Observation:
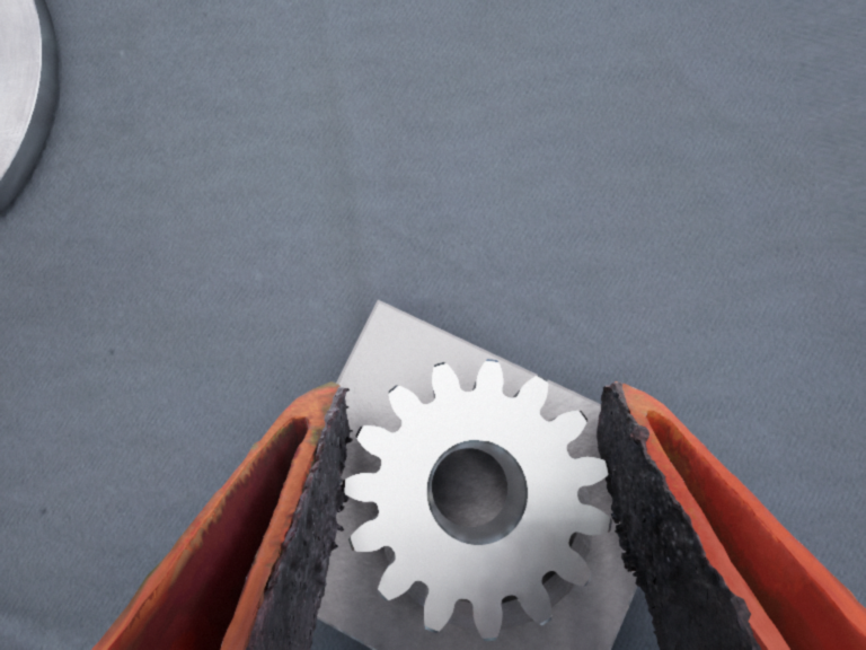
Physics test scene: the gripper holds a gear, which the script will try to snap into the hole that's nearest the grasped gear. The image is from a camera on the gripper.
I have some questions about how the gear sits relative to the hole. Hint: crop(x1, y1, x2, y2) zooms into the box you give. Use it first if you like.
crop(260, 110, 800, 650)
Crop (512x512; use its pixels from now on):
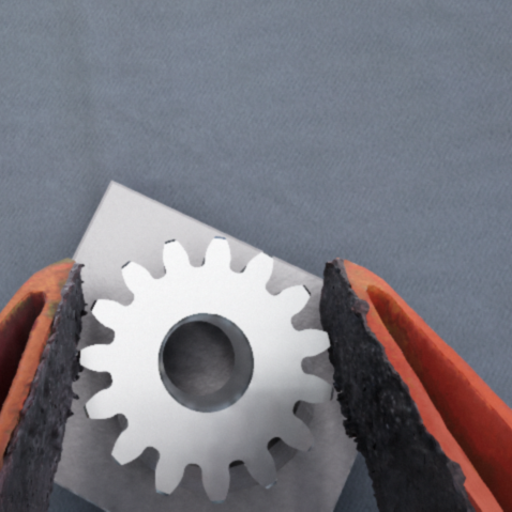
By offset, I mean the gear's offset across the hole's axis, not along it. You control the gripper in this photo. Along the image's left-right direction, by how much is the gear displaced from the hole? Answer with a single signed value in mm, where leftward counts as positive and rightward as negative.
+3.0 mm
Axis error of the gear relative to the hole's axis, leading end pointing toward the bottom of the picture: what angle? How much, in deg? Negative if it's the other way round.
6.0
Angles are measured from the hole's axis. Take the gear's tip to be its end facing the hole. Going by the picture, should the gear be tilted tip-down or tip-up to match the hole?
tip-up
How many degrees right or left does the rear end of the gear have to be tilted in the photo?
3.4° left.
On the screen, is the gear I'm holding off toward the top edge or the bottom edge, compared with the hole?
top
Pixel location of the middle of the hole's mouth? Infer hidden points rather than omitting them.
(212, 386)
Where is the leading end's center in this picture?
(198, 357)
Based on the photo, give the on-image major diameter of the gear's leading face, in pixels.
209 px
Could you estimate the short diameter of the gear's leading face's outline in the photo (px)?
199 px
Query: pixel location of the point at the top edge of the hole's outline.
(211, 284)
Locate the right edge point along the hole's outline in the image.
(315, 388)
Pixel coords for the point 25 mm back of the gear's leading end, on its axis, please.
(205, 361)
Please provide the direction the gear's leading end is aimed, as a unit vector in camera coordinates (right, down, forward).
[0.01, 0.25, 0.97]
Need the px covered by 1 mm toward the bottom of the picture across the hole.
4.8
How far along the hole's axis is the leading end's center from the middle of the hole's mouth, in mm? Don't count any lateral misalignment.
Unclear when looking along the axis: probably 0 to 13 mm. A look from the side would help.
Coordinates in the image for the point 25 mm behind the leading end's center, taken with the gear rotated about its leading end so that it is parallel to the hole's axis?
(197, 377)
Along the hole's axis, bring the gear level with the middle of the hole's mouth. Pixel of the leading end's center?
(198, 354)
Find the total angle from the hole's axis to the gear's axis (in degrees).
6.9°
